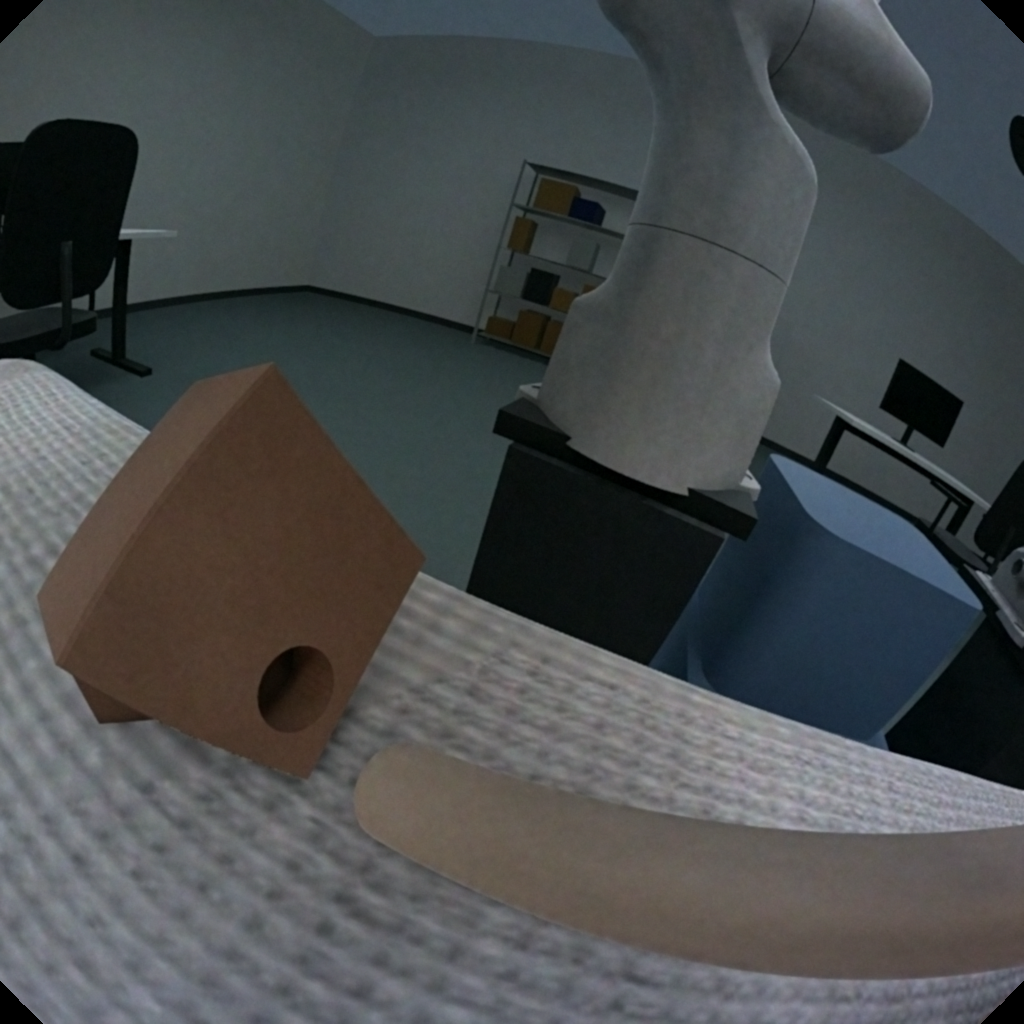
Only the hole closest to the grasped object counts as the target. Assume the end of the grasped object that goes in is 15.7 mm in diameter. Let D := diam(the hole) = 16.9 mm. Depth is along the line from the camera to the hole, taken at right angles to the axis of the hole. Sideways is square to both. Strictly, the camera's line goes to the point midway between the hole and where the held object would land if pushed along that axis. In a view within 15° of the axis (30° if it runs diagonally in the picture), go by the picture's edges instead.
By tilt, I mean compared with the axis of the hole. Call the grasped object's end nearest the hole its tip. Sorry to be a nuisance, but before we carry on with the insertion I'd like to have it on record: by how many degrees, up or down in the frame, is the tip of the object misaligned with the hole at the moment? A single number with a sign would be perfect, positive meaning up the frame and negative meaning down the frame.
-4°
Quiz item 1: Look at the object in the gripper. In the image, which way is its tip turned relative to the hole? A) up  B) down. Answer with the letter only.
B
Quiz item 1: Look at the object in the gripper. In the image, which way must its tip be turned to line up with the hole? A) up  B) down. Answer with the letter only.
A
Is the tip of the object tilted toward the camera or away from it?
away
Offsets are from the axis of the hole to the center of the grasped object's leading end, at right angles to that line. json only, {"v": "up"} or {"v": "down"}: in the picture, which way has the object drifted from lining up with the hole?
{"v": "down"}
